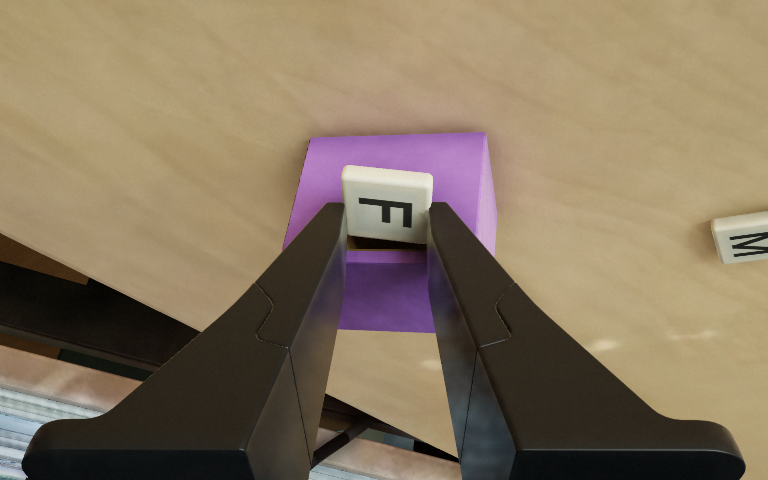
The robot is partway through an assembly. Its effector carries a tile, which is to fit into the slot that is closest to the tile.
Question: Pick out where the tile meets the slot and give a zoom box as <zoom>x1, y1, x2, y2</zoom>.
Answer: <zoom>300, 130, 480, 310</zoom>
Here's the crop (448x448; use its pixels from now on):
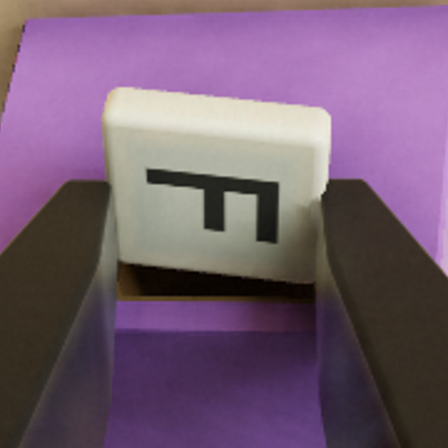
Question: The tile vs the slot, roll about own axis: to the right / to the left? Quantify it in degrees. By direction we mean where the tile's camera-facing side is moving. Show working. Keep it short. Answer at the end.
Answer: Across its leading end, its midline runs from [114, 248] to [321, 272]
Matched to the slot, that would run from [114, 248] to [321, 272]
So it's rolled about 0°
Final answer: 0°
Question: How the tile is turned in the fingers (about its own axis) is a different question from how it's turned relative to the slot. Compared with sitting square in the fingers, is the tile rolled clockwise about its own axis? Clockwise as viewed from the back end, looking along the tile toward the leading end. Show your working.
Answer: Across its leading end, its midline runs from [114, 248] to [321, 272]
Square in the fingers, that would run from [112, 260] to [322, 260]
So it's rolled about 9° clockwise
Final answer: Yes
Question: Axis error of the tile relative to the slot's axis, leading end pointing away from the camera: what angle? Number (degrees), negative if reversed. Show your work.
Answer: Leading end at [217, 260]
10 mm back along its center line: [216, 183]
If it were straight, that would be at [193, 195]
The difference has a component of 5.5 px further from the camera
At about 9.34 px/mm, that's 5.5 / 9.34 = 0.6 mm
Its back end leans asin(0.6 / 10) = 3° that way, so its leading end points nearer to the camera
Final answer: -3
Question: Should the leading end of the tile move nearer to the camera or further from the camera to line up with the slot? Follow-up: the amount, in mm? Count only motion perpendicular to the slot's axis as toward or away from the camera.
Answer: Further, 0.5 mm
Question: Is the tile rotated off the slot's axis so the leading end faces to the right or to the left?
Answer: Left
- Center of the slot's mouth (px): [221, 274]
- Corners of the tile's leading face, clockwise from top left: [119, 231], [324, 254], [318, 289], [110, 265]
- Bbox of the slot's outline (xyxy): [115, 251, 329, 297]
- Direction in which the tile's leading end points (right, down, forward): [0.01, 0.65, 0.76]
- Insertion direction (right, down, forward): [0.21, 0.54, 0.82]
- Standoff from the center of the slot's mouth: 2.9 mm
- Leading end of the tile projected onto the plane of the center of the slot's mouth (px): [223, 277]
